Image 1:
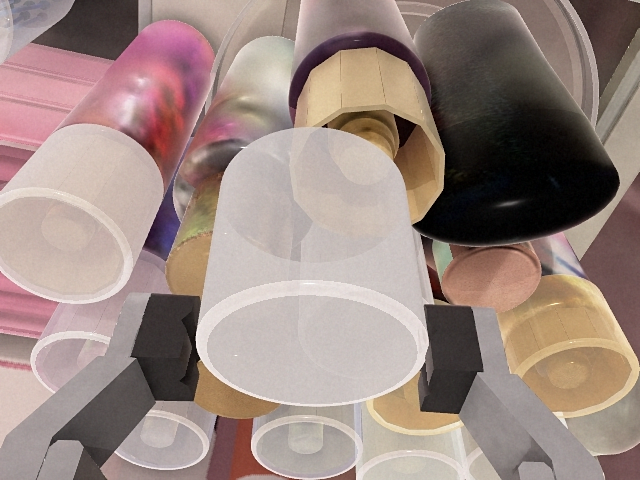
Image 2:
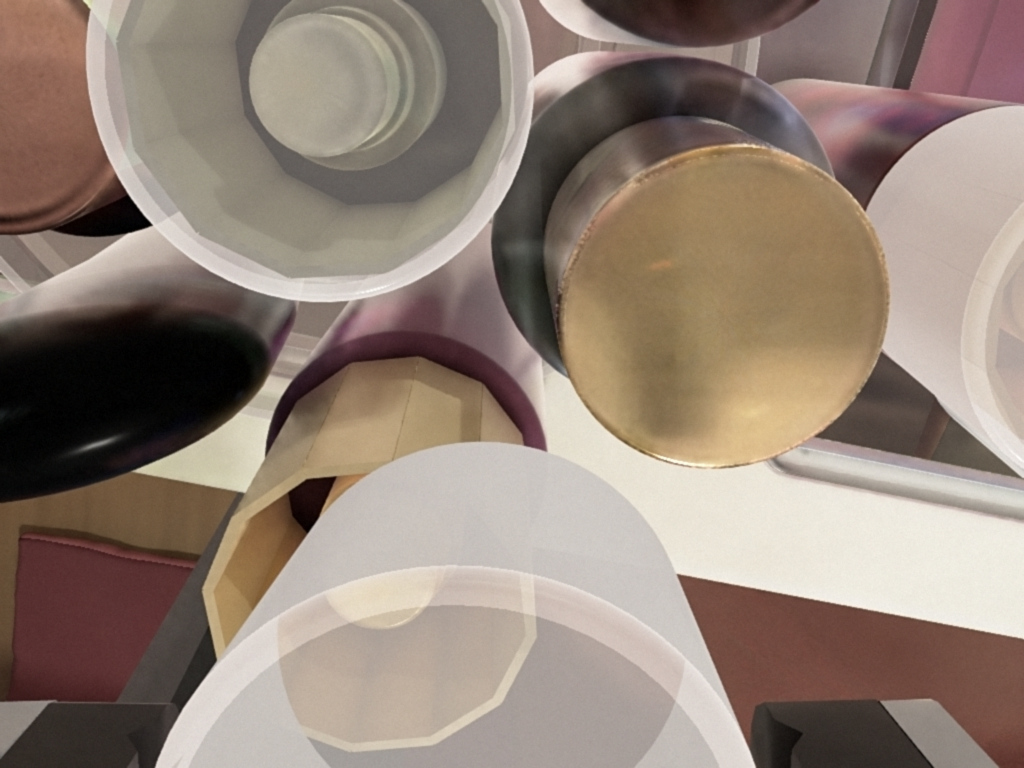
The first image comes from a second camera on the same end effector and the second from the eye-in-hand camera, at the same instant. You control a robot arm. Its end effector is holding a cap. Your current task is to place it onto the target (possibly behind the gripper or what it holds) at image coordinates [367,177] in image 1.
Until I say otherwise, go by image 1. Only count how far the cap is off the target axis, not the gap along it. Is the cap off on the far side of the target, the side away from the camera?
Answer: Yes
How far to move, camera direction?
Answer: 1 mm toward the camera.
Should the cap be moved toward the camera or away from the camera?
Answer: toward the camera
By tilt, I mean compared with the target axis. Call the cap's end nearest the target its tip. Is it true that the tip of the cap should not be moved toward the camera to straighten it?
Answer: Yes
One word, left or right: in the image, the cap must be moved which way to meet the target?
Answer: right
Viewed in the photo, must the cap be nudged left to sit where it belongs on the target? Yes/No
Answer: No
